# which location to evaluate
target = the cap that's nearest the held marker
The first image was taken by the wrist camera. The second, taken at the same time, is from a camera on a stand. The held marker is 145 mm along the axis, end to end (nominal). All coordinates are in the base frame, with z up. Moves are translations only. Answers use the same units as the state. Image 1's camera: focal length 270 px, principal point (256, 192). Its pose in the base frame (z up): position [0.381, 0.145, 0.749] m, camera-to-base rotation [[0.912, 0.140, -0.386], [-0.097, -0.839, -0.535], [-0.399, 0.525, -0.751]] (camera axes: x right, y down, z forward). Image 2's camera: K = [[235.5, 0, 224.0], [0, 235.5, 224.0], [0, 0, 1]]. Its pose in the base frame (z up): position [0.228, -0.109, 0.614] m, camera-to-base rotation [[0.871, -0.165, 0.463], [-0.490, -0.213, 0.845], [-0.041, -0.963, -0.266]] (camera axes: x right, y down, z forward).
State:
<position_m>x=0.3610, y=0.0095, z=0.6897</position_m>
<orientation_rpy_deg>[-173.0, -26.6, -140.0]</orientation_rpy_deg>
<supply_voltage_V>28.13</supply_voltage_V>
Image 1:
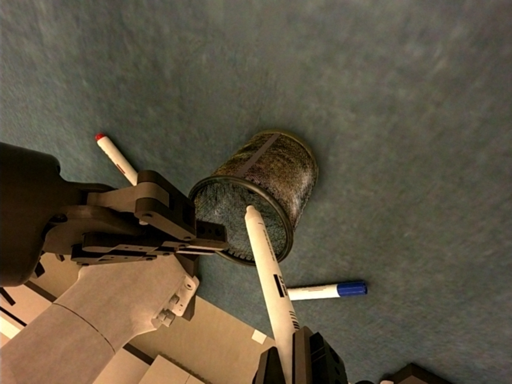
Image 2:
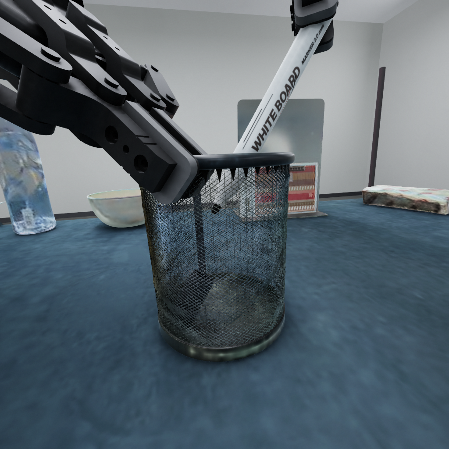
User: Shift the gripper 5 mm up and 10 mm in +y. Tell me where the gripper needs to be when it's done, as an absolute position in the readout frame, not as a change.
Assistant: x=0.3610, y=0.0195, z=0.6947
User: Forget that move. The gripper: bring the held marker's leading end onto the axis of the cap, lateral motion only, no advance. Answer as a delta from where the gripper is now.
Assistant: x=0.0075, y=-0.0084, z=-0.0056
